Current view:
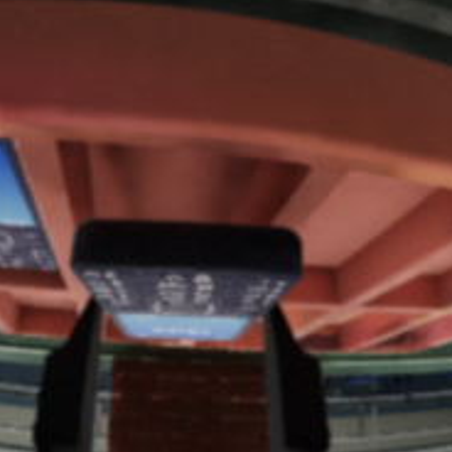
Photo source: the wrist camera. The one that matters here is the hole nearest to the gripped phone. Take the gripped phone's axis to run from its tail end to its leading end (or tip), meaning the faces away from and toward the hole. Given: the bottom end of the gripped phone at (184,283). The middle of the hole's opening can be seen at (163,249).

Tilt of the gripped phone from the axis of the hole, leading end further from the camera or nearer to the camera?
Nearer

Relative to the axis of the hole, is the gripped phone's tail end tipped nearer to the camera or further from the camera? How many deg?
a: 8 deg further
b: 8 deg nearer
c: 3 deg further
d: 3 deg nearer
c

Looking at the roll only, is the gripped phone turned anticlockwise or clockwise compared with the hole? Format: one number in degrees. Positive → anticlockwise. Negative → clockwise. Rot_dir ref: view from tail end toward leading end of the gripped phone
+6

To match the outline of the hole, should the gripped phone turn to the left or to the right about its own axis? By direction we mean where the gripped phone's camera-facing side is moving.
Right

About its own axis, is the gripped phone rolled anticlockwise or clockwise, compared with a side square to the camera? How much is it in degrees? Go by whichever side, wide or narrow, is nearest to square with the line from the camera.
0 deg

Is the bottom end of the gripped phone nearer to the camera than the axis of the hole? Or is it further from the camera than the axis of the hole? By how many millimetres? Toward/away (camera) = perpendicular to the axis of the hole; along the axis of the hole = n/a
Hard to tell from this view: probably between 10.0 mm nearer and 1.0 mm further. I'd look again from closer, or from another side.

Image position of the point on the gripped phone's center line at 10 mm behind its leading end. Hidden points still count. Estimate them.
(183,310)

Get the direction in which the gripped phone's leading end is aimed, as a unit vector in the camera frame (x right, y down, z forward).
[0.03, -0.95, 0.30]

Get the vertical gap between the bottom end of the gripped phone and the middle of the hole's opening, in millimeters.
13.7 mm

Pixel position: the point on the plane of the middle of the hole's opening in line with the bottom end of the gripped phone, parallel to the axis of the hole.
(185,247)
